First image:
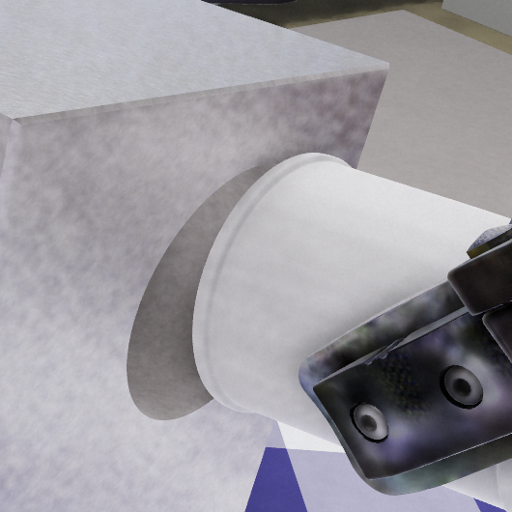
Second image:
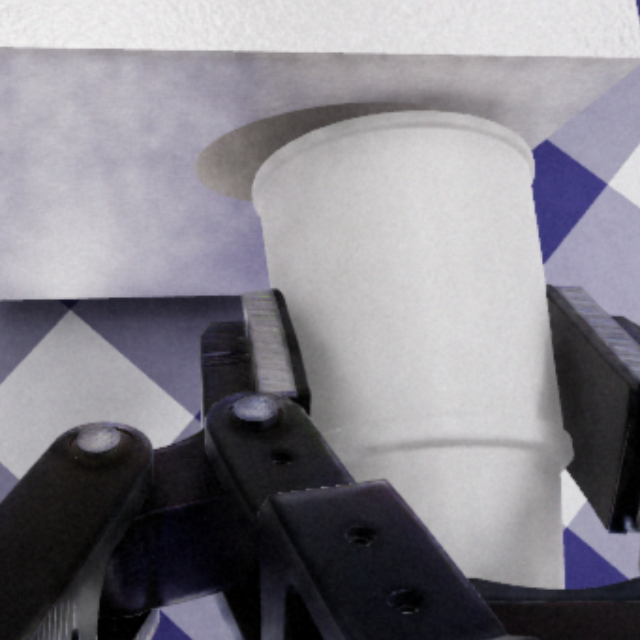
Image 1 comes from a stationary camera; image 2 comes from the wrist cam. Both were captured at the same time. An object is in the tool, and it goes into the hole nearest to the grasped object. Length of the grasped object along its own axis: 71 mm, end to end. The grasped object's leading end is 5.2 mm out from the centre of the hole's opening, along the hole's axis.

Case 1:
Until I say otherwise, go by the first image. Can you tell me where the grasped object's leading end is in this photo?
(281, 281)
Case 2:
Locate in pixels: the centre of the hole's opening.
(223, 294)
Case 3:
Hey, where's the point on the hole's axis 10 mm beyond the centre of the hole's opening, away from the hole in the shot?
(275, 322)
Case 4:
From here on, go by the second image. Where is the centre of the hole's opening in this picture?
(336, 159)
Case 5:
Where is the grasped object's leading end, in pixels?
(389, 181)
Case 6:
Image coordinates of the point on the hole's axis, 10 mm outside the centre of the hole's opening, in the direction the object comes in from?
(342, 215)
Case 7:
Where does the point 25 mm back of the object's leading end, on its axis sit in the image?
(407, 320)
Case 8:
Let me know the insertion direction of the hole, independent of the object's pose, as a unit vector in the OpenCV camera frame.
[-0.06, -0.96, 0.28]
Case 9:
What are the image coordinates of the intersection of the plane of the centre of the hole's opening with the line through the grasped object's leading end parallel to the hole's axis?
(386, 152)
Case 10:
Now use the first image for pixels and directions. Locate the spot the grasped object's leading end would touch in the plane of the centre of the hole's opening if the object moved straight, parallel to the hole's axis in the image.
(254, 268)
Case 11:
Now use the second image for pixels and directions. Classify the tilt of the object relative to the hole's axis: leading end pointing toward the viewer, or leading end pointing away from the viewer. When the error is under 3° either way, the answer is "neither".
away
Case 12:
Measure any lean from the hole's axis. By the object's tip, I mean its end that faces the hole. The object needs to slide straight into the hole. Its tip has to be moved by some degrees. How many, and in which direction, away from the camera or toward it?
8.8 degrees, toward the camera.
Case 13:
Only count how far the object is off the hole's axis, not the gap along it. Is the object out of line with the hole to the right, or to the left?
right
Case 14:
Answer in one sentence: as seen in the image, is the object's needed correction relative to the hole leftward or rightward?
Its needed correction is leftward.
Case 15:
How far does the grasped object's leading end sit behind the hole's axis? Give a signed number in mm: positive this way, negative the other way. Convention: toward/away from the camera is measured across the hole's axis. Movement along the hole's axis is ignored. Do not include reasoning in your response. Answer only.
0
